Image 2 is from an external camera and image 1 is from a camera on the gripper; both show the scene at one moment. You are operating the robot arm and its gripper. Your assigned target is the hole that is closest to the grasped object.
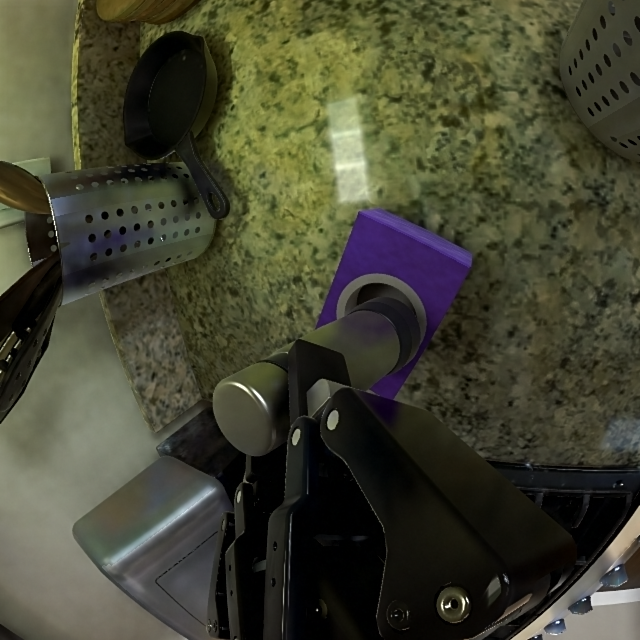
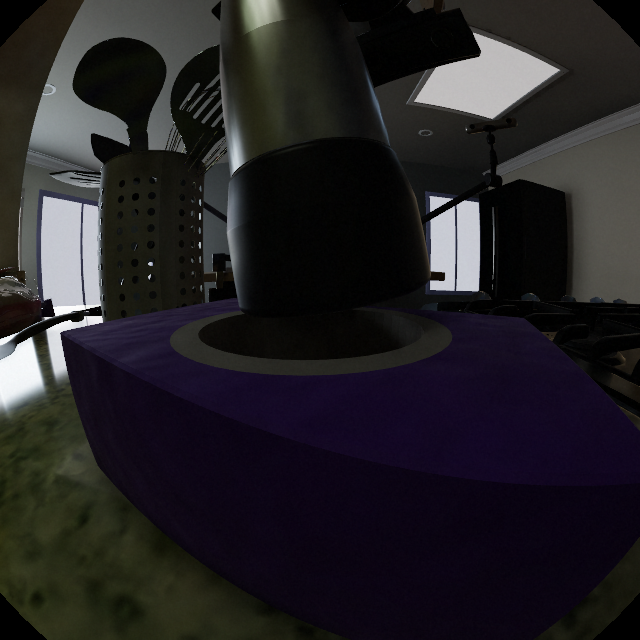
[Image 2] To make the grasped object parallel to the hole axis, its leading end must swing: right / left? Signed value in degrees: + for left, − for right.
10.0
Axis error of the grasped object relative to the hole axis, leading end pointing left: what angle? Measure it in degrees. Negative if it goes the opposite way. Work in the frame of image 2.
-10.0
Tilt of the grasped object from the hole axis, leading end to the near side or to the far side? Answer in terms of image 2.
far side
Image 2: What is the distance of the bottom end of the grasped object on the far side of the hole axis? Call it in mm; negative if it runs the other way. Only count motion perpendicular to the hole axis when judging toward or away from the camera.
6.9
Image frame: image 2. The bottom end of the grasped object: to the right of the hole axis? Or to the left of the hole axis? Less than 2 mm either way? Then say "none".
right
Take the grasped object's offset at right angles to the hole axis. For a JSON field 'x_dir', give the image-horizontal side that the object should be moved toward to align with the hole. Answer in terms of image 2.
left
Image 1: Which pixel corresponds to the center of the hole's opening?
(379, 320)
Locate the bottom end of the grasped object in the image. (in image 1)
(386, 333)
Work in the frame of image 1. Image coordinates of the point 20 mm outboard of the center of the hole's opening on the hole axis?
(370, 330)
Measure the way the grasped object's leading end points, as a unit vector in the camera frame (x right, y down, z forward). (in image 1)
[0.53, -0.18, 0.83]
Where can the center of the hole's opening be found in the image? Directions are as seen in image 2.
(310, 324)
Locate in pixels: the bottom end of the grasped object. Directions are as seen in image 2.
(335, 290)
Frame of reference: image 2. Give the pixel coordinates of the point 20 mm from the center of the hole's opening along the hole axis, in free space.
(310, 244)
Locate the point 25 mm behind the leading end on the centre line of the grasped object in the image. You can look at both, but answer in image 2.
(318, 199)
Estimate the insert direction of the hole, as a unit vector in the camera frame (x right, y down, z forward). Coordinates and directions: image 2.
[0.01, 0.98, 0.19]
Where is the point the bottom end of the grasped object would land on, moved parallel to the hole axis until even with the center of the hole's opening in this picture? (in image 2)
(335, 319)
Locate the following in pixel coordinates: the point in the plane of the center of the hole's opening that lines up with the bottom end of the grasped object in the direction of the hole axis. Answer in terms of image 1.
(389, 328)
